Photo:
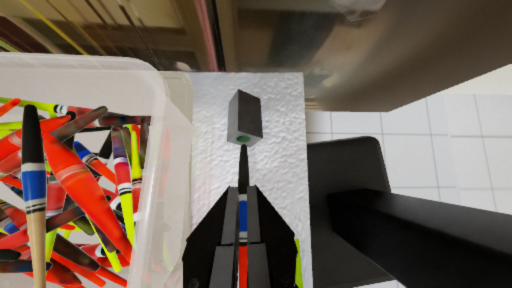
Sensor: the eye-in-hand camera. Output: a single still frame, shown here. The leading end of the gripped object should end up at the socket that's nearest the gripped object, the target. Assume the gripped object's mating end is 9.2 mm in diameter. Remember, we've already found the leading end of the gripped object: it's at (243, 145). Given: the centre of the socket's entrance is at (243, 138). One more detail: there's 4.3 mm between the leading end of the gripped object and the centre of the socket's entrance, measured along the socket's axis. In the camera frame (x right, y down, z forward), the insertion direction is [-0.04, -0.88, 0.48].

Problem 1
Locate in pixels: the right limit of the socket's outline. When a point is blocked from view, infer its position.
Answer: (249, 138)
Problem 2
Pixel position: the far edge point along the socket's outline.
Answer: (243, 142)
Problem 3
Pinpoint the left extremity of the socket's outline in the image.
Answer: (236, 138)
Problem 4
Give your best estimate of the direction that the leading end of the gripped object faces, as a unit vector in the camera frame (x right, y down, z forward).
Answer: [-0.04, -0.88, 0.47]
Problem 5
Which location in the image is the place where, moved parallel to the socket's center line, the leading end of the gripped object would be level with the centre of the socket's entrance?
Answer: (243, 140)
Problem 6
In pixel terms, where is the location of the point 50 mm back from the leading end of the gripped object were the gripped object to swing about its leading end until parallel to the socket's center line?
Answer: (244, 206)
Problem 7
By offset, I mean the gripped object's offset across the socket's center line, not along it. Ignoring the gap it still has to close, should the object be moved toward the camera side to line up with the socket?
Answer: Yes
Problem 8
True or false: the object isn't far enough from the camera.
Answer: False
